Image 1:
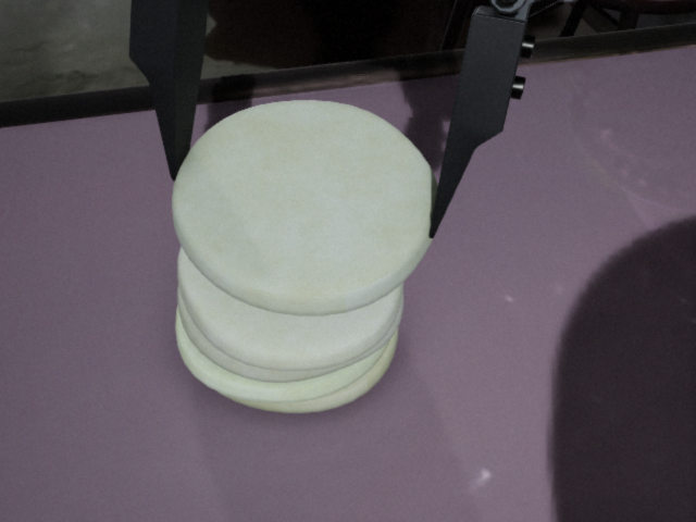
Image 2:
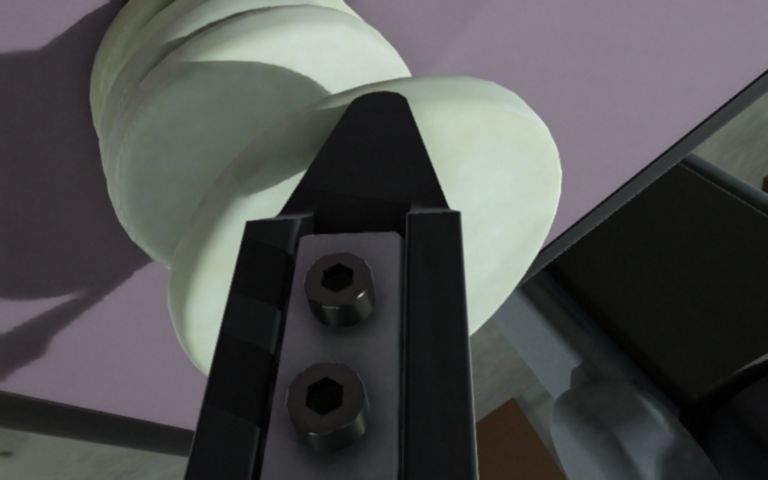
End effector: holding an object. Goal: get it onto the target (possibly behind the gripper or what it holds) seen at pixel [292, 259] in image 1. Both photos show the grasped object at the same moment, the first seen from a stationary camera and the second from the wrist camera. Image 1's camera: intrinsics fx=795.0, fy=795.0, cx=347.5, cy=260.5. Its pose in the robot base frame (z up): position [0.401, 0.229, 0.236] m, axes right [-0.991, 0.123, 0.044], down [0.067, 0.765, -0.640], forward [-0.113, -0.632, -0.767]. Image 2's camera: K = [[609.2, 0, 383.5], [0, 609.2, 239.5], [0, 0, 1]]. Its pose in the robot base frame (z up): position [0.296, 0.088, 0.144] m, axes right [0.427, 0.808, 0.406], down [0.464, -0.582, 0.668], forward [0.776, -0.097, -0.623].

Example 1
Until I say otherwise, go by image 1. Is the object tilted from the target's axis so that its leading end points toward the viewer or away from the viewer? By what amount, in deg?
away, 1 degree
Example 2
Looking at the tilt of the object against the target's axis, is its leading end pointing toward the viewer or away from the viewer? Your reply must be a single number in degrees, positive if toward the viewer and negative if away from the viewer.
-1
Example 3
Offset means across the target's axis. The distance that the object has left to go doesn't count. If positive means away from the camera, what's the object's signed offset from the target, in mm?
-8.4 mm
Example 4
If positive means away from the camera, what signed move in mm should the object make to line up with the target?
+8.4 mm
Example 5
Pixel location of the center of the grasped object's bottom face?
[306, 208]
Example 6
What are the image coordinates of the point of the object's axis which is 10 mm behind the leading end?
[306, 183]
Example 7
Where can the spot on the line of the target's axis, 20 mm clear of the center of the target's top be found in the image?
[291, 217]
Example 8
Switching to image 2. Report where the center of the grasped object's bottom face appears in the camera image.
[373, 248]
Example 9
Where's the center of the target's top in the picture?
[293, 180]
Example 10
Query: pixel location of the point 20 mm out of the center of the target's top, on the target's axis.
[322, 238]
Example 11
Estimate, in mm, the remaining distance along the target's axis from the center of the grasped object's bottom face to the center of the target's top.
32.8 mm
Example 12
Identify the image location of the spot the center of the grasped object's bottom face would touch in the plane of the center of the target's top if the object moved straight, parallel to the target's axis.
[315, 149]
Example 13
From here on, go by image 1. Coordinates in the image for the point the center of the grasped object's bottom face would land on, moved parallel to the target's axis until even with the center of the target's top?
[306, 280]
